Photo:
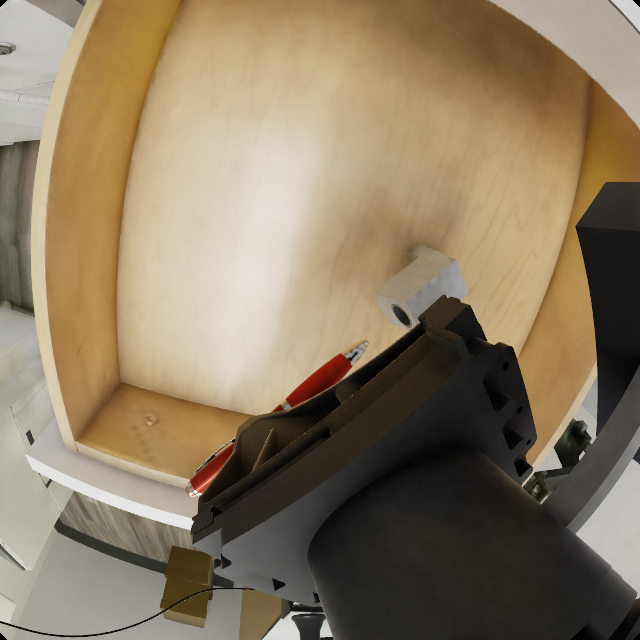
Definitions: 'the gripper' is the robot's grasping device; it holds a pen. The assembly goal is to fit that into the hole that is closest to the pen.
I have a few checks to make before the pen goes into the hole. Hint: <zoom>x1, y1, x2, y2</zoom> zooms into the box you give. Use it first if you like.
<zoom>310, 250, 470, 410</zoom>
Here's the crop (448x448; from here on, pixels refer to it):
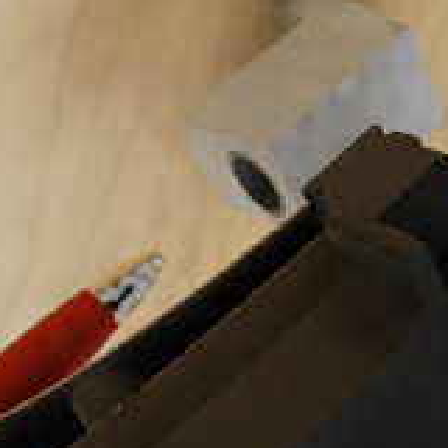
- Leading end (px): [159, 254]
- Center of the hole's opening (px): [256, 184]
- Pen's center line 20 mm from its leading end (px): [83, 324]
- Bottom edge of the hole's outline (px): [278, 211]
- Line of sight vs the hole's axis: 69°
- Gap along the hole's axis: 23.3 mm
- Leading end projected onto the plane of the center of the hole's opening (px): [246, 182]
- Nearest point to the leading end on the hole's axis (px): [168, 258]
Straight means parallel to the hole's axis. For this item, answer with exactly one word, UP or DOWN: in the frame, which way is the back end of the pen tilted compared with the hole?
DOWN
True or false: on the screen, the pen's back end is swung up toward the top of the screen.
False
